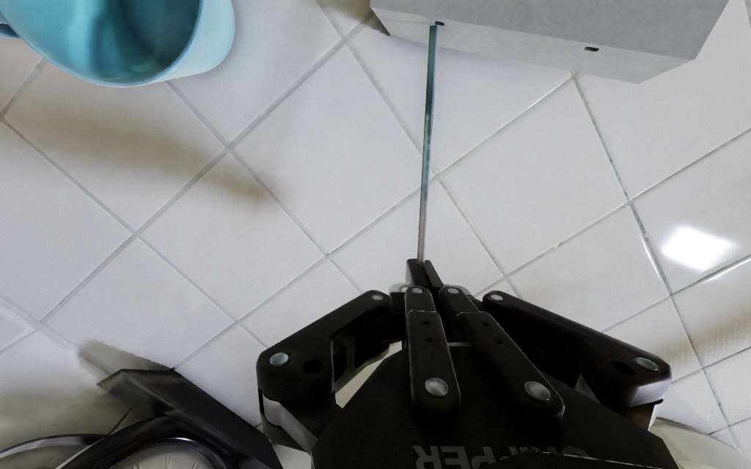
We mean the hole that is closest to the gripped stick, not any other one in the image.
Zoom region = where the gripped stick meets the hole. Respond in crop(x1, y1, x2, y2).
crop(380, 0, 480, 100)
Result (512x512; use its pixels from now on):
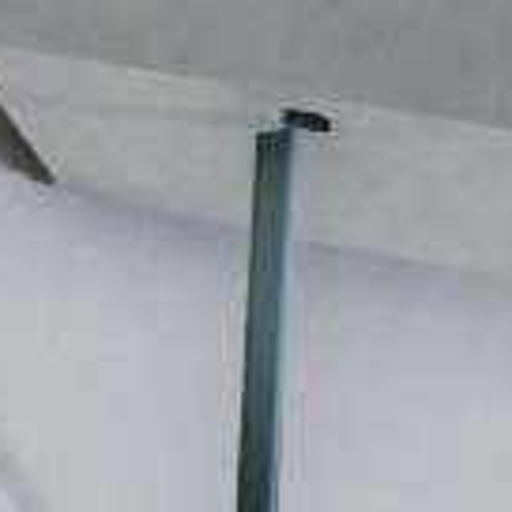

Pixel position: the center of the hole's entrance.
(300, 120)

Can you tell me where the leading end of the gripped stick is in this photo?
(277, 137)

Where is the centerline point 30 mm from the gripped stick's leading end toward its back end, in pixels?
(259, 452)

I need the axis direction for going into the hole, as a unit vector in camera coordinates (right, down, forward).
[0.25, -0.90, -0.35]

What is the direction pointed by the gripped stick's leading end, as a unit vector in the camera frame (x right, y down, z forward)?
[0.03, -0.99, -0.12]

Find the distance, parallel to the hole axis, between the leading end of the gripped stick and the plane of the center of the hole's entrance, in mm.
1 mm

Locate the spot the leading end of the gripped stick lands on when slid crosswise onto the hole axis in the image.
(296, 135)

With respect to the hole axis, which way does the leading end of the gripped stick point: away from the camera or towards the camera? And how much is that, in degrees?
Away, 13°

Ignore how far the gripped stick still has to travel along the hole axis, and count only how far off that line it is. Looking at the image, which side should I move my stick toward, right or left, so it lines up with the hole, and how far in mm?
Right, 2 mm

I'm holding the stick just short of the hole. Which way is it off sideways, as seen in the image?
Left.

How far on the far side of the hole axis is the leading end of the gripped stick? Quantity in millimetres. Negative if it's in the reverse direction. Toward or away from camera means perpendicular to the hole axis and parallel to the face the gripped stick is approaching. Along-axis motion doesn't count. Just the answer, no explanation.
2

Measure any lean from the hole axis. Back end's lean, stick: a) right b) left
a
